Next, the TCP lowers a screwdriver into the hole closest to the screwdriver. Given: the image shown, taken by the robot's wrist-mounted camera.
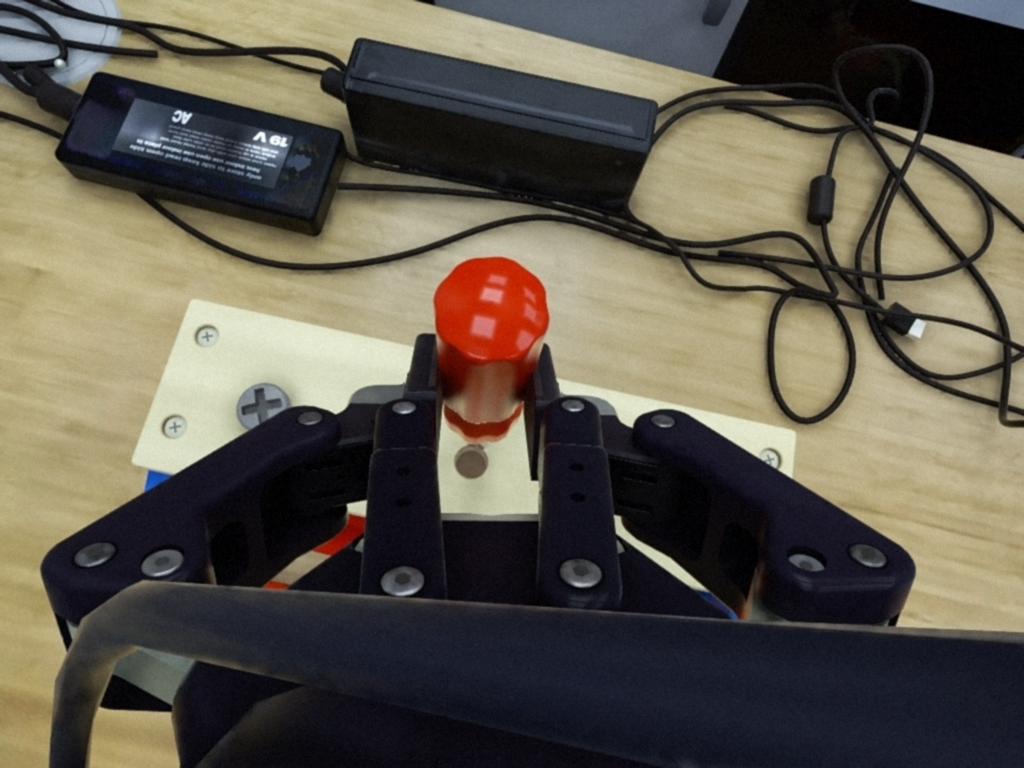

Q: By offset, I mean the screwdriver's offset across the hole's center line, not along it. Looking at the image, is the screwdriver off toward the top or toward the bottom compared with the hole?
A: It's off toward the top of the image.
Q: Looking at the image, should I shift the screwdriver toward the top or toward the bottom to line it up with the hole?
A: Shift it toward the bottom of the image.
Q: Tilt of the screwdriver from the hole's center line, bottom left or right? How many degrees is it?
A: 0°
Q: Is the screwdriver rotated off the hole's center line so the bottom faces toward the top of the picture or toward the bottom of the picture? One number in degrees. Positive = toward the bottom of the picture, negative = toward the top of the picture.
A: 1
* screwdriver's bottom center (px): [478, 442]
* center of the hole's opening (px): [471, 461]
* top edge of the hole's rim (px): [471, 446]
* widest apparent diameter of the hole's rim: 32 px
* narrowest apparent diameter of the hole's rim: 31 px
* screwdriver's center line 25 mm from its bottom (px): [479, 426]
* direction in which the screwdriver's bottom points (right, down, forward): [-0.07, 0.30, 0.95]
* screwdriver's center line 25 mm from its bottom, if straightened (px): [479, 428]
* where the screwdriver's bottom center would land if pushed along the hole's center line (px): [477, 443]
